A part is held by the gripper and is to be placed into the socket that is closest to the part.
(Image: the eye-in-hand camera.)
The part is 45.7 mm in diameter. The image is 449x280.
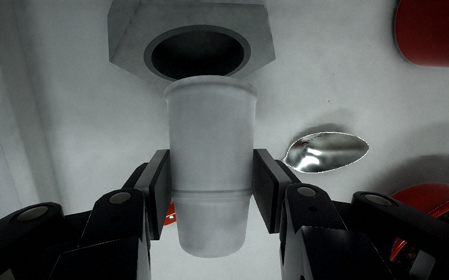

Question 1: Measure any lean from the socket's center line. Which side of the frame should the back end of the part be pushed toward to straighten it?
Right
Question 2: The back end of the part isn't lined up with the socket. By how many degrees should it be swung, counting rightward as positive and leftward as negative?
+6°
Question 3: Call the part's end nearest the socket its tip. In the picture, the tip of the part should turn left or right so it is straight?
left
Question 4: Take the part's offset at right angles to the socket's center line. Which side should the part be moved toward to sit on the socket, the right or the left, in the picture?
left
